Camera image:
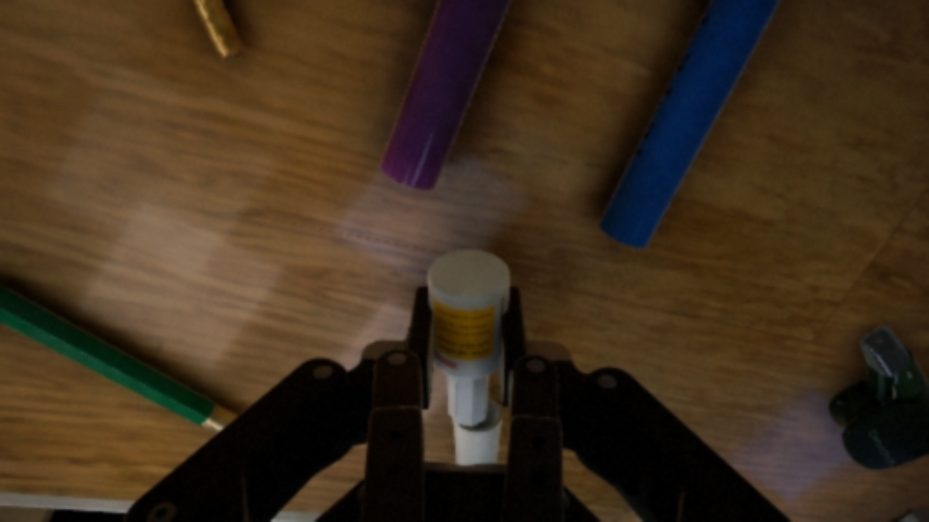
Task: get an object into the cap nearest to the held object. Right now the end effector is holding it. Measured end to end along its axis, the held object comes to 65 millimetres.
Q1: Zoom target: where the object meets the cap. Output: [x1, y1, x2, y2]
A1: [390, 300, 580, 490]
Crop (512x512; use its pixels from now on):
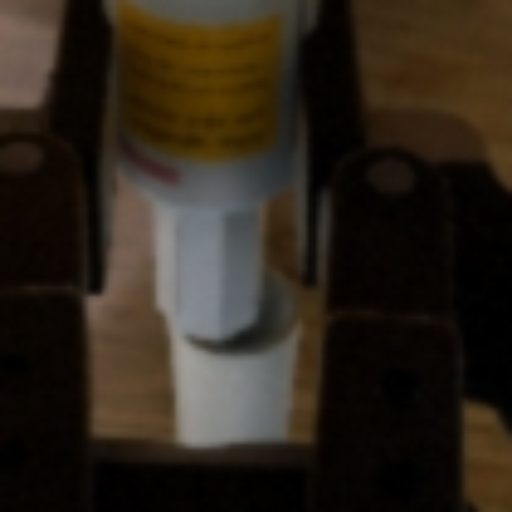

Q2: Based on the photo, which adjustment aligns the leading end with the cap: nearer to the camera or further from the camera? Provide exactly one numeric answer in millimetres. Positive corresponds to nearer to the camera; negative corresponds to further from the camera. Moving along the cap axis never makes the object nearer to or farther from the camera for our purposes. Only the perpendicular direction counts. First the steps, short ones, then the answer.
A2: Leading end at [210, 297], cap at [234, 304]
Gap along the axis ≈ 8.5 mm
Pushed straight in, it lands at [209, 341]
Its miss has a component of 37.1 px nearer to the camera
Scale that way ≈ 5.28 px/mm
Offset = 37.1 / 5.28 = 7.0 mm
=> -7.0

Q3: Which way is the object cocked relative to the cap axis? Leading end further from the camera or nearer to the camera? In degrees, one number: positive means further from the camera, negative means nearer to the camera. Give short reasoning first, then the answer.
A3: If it were straight, the object would be seen about 44° from end-on
It's seen about 40° from end-on
Its back end leans 44 - 40 = 4° nearer to the camera, so its leading end points further from the camera
=> 4
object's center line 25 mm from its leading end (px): [210, 168]
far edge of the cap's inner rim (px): [234, 263]
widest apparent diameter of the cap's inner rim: 113 px
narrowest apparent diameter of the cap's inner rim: 83 px
